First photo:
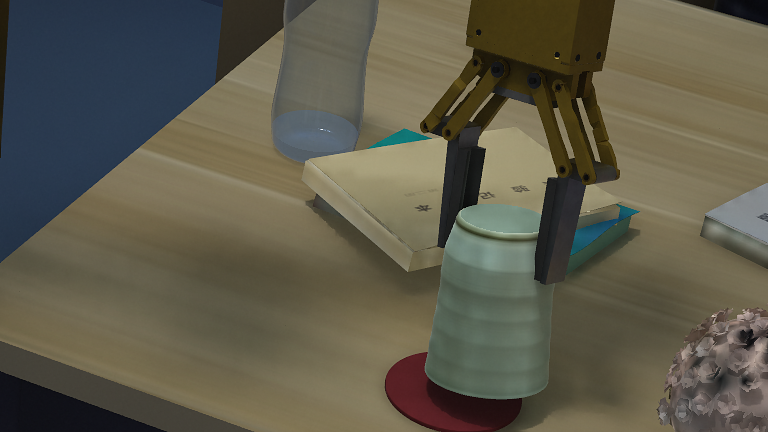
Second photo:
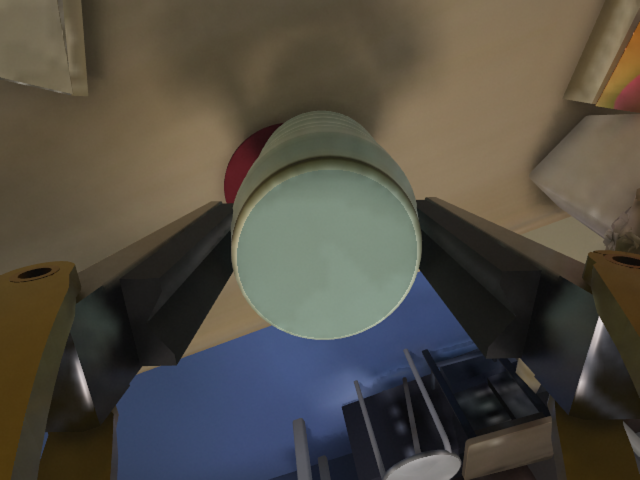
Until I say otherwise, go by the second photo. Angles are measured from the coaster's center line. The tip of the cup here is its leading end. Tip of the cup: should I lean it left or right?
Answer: Left.

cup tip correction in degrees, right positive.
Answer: -5

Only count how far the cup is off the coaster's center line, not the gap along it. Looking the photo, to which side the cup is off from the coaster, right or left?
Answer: Right

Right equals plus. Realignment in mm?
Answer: -18.3 mm

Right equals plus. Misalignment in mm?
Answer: 18.3 mm

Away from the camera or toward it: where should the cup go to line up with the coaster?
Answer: Away from it

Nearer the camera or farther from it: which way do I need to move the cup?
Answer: Farther from it.

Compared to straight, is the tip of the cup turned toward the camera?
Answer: No
